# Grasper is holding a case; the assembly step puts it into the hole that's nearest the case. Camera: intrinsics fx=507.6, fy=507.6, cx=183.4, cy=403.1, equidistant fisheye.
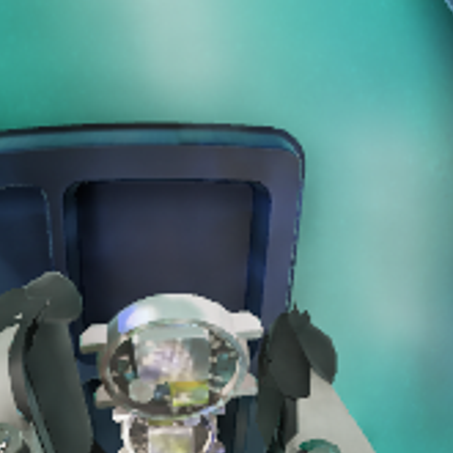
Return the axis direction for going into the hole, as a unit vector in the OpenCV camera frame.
[-0.06, -0.57, 0.82]
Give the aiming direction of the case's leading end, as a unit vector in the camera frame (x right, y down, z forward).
[-0.07, -0.76, 0.65]
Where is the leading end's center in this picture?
(171, 346)
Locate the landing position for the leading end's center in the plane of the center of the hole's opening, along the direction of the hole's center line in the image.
(166, 292)
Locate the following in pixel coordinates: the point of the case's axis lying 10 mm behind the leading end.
(174, 375)
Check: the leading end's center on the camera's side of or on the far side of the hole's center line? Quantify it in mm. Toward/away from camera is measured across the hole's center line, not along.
4.9 mm to the far side
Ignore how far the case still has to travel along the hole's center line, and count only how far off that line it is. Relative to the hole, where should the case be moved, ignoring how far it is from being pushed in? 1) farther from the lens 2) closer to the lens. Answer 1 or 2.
2
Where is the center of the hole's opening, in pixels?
(166, 278)
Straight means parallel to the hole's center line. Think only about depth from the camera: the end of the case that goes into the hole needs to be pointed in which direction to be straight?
Away from the camera
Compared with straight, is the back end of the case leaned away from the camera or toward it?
Away from the camera
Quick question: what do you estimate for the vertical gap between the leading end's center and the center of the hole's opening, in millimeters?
36.9
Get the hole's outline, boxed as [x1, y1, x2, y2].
[62, 182, 271, 366]
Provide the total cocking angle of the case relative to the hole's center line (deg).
15
